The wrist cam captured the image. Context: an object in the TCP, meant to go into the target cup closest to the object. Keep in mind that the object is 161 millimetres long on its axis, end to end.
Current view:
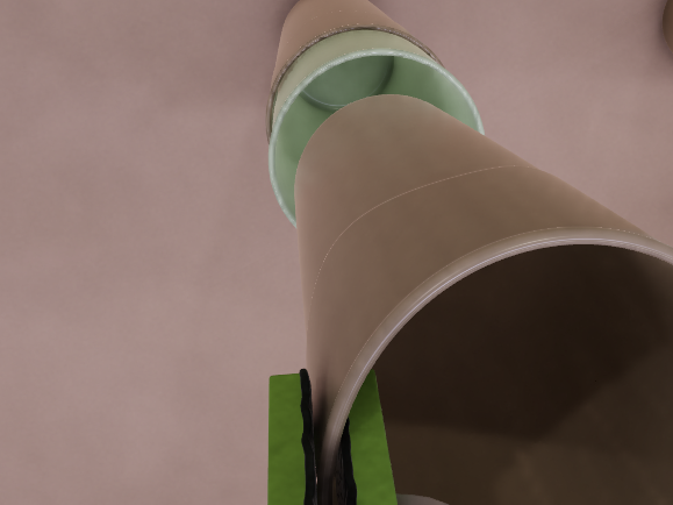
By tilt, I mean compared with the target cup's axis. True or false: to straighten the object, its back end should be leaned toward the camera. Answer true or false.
false
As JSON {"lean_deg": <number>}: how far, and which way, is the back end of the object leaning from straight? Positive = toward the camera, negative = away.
{"lean_deg": 3}
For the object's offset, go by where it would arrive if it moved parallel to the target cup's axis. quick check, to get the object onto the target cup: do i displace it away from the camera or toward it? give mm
away from the camera, 4.9 mm
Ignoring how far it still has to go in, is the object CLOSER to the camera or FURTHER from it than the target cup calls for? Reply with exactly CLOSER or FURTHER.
CLOSER
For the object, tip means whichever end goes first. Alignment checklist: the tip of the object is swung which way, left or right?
left
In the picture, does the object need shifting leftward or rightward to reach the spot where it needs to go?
It needs shifting rightward.
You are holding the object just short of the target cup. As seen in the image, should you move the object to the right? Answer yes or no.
Yes
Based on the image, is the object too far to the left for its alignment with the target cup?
Yes
